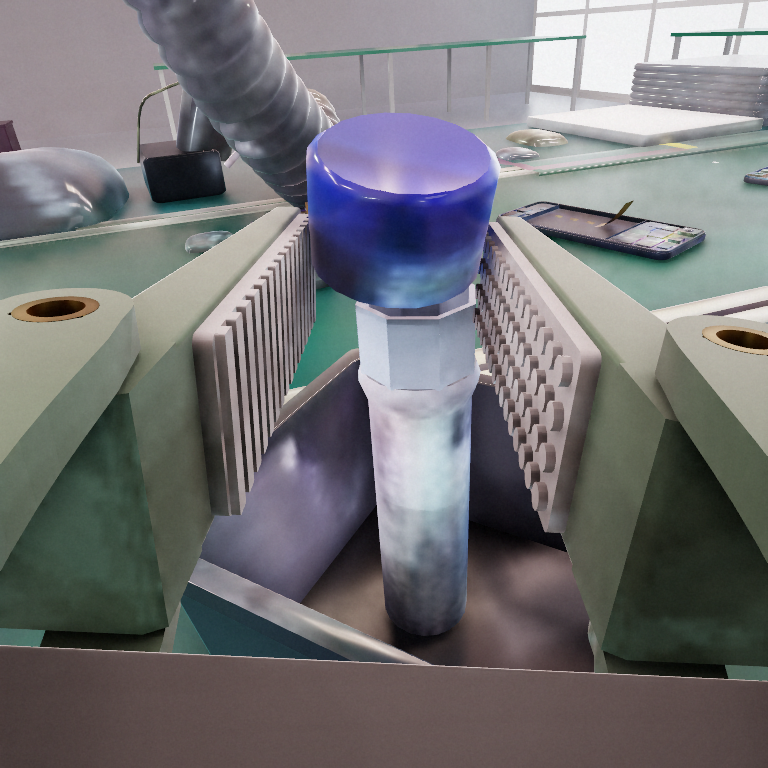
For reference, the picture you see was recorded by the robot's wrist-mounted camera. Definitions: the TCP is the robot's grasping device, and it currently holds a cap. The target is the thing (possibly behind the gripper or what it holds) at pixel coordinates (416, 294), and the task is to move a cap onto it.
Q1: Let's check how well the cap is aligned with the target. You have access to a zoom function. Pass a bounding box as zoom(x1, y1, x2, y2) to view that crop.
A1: zoom(200, 130, 570, 500)
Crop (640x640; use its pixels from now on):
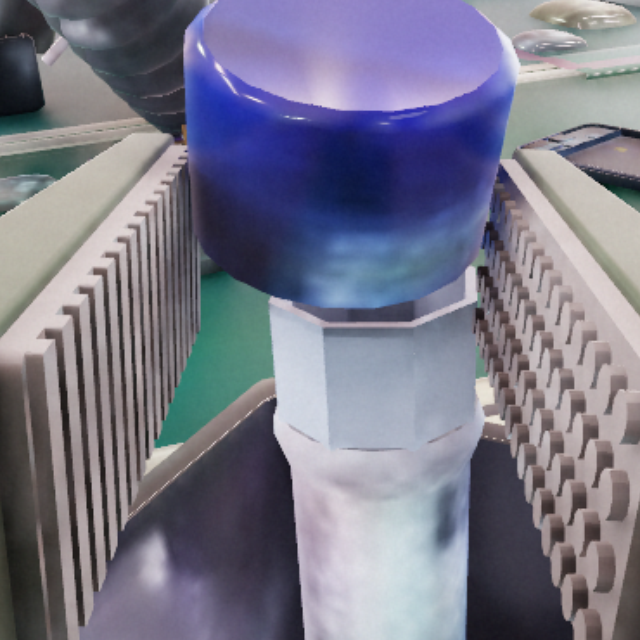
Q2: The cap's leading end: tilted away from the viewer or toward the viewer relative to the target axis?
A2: away
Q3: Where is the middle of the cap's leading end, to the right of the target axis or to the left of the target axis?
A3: left
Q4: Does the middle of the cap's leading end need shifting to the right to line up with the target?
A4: yes
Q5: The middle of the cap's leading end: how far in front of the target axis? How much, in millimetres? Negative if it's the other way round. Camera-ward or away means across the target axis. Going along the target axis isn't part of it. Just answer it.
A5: +12
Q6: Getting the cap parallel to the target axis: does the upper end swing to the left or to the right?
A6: left
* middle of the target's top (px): [374, 284]
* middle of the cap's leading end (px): [337, 213]
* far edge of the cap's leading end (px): [341, 135]
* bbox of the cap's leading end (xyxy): [190, 135, 483, 308]
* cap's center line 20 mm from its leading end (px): [351, 49]
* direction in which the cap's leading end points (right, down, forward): [-0.06, 0.68, 0.73]
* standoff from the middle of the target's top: 14 mm
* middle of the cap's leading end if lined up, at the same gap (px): [371, 181]
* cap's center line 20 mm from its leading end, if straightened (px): [329, 31]
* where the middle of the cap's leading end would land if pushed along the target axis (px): [342, 322]
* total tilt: 17°
